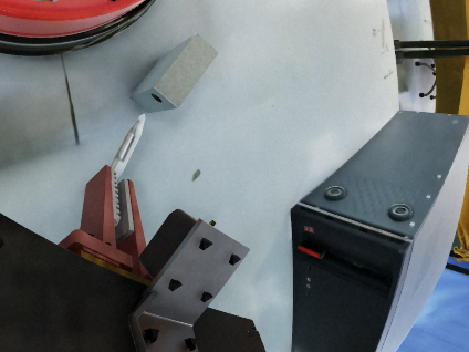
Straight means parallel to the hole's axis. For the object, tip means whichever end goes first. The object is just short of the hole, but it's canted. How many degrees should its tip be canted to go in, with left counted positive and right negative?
-10°
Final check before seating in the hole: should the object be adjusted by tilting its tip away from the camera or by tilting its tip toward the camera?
It should be adjusted by tilting its tip 12° toward the camera.
